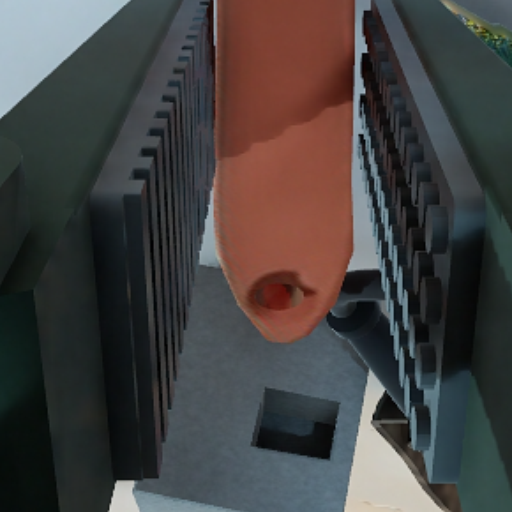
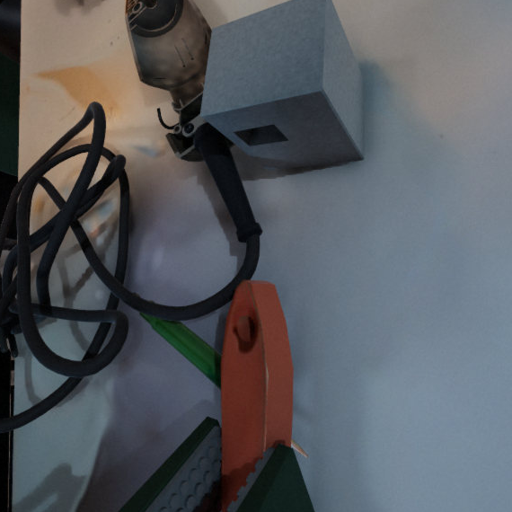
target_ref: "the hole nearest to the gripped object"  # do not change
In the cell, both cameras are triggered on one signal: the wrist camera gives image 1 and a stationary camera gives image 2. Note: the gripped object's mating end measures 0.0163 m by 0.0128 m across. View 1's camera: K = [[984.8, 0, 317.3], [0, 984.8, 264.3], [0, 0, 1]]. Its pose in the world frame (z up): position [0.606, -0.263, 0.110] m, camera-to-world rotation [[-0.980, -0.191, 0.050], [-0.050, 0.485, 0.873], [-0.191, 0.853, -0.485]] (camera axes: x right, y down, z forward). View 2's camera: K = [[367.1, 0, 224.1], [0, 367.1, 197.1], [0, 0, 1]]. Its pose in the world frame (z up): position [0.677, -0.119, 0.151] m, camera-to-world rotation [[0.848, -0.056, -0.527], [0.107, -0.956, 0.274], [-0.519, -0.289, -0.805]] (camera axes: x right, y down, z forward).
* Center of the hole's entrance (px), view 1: [296, 423]
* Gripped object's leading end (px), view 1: [283, 312]
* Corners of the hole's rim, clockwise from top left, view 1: [263, 386], [340, 401], [329, 461], [250, 446]
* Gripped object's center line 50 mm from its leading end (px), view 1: [297, 114]
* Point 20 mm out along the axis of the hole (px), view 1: [299, 389]
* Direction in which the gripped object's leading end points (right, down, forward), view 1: [-0.07, 0.56, 0.83]
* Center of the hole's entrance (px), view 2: [261, 136]
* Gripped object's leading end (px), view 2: [257, 280]
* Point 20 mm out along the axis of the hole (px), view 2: [256, 184]
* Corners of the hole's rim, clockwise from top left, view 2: [232, 131], [274, 124], [289, 140], [249, 146]
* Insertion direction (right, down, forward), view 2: [0.11, -0.96, 0.27]
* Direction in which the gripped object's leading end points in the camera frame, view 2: [0.06, -0.98, 0.20]
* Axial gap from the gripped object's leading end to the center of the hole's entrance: 55.2 mm
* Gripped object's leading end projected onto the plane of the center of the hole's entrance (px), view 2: [269, 134]
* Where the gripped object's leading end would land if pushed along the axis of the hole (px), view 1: [278, 422]
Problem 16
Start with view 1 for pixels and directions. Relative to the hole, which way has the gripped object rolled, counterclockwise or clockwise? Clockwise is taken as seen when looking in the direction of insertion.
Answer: Counterclockwise
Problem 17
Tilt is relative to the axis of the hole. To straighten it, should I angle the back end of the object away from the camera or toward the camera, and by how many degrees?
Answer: Toward the camera, 4.9 degrees
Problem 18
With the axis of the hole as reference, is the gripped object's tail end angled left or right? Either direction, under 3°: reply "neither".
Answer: neither
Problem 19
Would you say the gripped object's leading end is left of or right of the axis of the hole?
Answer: Left
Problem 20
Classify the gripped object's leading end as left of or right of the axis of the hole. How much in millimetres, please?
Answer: Left, 3.9 mm
